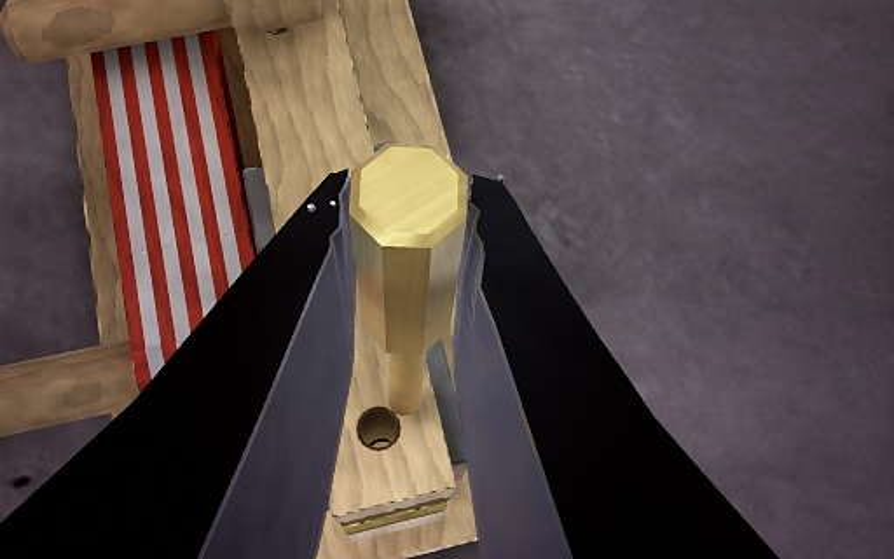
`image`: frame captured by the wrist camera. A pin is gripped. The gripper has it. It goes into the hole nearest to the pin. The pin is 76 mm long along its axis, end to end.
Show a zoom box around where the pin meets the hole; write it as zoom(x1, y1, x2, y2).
zoom(320, 310, 500, 490)
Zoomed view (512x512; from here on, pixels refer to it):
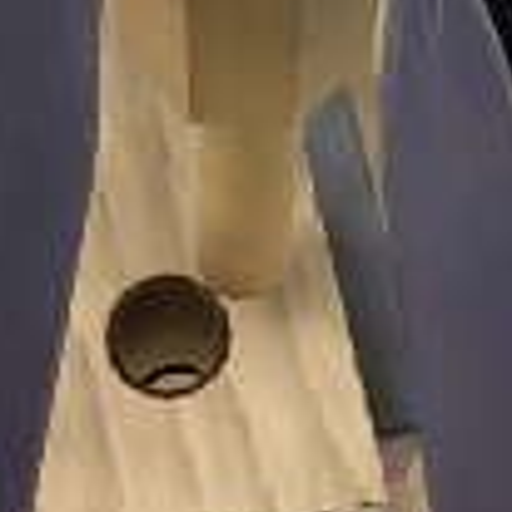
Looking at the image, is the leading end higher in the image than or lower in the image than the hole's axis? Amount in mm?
Higher, 4.6 mm
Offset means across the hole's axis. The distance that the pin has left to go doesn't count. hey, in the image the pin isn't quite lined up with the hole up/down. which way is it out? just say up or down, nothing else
up
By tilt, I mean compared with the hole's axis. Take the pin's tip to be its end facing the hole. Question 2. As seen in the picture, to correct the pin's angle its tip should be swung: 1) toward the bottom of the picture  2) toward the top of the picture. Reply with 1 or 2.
2
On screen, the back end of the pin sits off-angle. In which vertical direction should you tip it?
Down
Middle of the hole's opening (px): (168, 335)
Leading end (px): (241, 260)
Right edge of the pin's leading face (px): (290, 260)
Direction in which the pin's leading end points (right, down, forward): [-0.05, 0.40, 0.92]
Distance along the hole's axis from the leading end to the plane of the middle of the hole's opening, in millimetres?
Unclear when looking along the axis: about 0 to 8 mm. A look from the side would settle it.
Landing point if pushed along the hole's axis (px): (241, 262)
